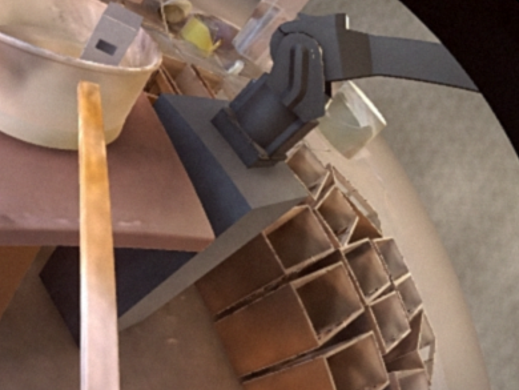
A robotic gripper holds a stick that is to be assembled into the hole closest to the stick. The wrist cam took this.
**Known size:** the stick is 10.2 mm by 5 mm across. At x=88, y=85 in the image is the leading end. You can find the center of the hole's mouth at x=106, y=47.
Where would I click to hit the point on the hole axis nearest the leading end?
x=88, y=85

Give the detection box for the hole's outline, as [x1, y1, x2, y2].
[94, 38, 118, 56]

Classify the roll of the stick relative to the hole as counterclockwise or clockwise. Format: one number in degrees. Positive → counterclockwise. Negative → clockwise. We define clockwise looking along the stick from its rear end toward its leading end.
4

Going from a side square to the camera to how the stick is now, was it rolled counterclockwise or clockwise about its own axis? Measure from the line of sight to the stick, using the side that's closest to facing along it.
clockwise

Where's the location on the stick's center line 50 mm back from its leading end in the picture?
x=92, y=144

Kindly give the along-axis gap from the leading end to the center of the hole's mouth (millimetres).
58 mm

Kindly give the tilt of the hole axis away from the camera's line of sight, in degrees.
22°

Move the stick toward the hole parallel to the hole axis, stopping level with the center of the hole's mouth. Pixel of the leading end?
x=106, y=47
